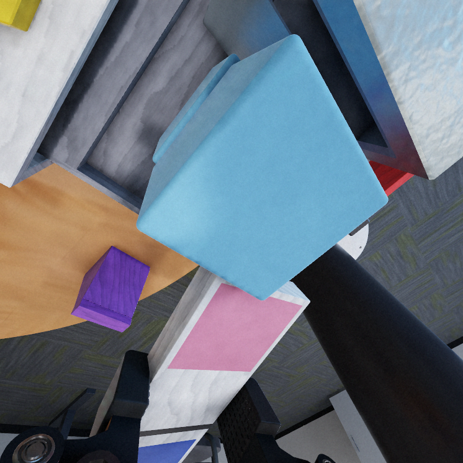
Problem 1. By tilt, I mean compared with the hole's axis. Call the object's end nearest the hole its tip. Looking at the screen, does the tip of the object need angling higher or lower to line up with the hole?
Lower
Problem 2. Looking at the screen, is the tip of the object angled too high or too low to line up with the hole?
Too high
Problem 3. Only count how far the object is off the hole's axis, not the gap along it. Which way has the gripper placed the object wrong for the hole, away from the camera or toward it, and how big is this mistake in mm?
Away from the camera, 7 mm.
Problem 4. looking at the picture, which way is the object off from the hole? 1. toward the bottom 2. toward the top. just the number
1
